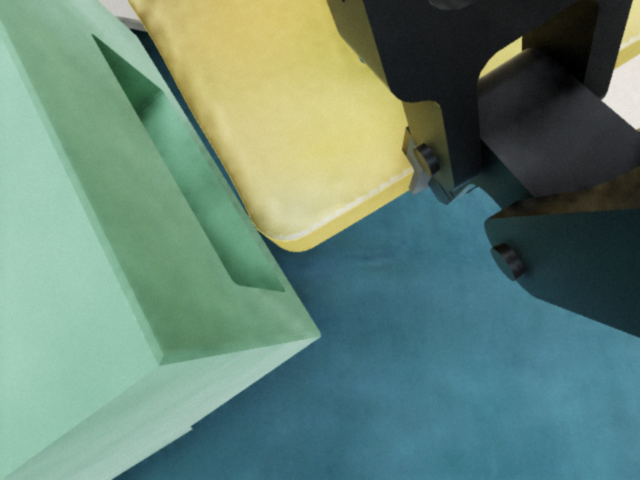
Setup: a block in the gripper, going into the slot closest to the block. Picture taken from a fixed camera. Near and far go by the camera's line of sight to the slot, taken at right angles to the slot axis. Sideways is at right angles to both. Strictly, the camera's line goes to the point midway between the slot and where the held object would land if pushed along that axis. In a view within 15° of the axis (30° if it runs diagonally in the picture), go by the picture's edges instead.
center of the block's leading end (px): (204, 130)
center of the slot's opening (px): (190, 165)
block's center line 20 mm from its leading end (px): (277, 88)
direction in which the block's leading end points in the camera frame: [-0.86, 0.51, -0.02]
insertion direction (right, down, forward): [-0.80, 0.58, 0.12]
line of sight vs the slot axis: 75 deg
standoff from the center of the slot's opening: 10 mm
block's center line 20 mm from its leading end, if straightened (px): (271, 77)
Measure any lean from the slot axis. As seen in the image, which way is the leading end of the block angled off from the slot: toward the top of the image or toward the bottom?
top
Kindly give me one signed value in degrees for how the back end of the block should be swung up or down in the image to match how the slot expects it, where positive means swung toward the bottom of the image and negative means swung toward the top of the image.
-8°
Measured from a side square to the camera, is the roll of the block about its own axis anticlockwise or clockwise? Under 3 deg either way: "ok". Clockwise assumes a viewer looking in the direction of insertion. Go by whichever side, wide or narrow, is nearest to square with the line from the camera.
clockwise
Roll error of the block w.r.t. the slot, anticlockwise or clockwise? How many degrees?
9 deg anticlockwise
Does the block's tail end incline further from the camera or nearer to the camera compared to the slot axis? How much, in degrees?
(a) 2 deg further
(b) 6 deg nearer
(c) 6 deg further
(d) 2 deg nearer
c
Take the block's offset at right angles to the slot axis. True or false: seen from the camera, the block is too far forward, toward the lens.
True
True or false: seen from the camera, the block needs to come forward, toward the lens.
False
